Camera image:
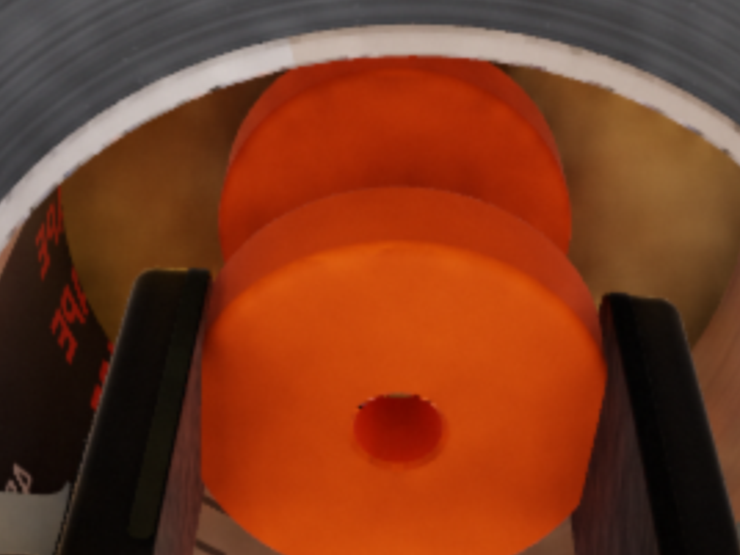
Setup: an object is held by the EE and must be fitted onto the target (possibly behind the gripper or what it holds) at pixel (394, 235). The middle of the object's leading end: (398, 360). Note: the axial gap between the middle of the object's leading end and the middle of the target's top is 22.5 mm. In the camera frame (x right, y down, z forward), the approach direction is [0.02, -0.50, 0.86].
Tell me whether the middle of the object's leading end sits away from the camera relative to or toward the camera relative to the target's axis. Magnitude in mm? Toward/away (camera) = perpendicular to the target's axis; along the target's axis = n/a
Away, 0.1 mm

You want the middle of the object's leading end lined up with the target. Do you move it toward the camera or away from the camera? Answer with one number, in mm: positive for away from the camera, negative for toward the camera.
-0.1

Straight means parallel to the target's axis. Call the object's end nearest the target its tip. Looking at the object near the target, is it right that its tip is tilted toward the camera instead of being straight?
Yes

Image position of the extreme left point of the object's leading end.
(195, 359)

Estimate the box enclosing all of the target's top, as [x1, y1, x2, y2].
[218, 70, 571, 381]

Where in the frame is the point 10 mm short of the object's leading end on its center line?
(398, 432)

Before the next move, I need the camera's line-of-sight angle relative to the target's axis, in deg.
29°

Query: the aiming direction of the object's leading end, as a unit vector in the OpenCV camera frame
[0.03, -0.54, 0.84]

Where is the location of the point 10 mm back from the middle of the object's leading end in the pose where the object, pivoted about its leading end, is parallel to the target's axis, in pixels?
(399, 428)

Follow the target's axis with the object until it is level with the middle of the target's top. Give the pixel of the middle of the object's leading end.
(398, 236)
